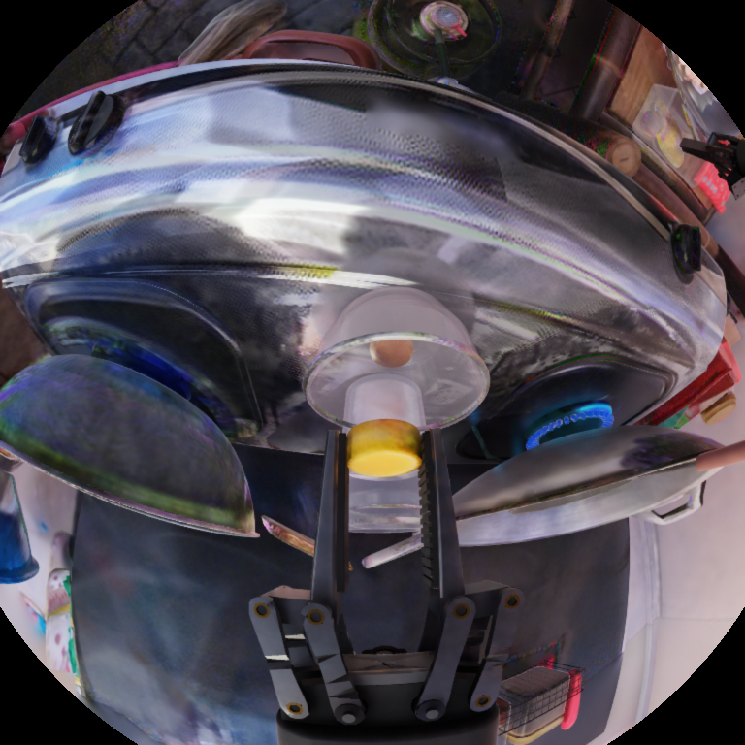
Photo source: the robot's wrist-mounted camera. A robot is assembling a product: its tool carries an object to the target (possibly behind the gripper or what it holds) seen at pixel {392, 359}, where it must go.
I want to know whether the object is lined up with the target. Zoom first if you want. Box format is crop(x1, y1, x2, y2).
crop(290, 300, 500, 510)
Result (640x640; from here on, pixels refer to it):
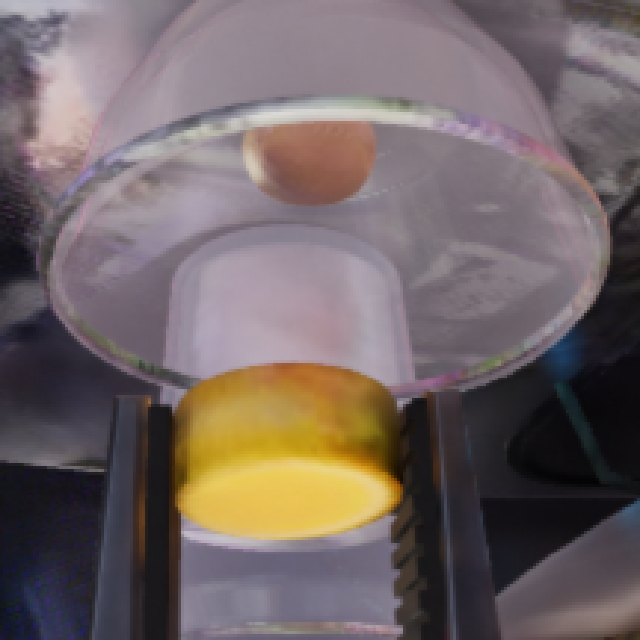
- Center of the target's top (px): (312, 182)
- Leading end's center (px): (285, 413)
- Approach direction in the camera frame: [0.01, -0.83, 0.56]
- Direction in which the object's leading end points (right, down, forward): [0.01, -0.77, 0.63]
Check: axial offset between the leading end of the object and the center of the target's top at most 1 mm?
No
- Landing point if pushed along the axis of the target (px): (284, 157)
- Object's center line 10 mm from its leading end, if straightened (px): (285, 479)
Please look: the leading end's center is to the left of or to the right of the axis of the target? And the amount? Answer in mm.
4.8 mm left
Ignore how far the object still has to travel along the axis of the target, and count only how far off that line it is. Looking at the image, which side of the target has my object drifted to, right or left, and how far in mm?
Left, 4.8 mm
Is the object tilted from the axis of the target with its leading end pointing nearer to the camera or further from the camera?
Further
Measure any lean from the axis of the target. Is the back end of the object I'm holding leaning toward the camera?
Yes.
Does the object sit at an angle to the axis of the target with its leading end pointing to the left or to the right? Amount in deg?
1 degree left
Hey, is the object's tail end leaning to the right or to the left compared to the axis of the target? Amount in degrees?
1 degree right
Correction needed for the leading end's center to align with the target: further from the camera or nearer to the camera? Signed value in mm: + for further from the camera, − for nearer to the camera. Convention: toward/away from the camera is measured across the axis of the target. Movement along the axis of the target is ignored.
7.2
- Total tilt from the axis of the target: 5 degrees
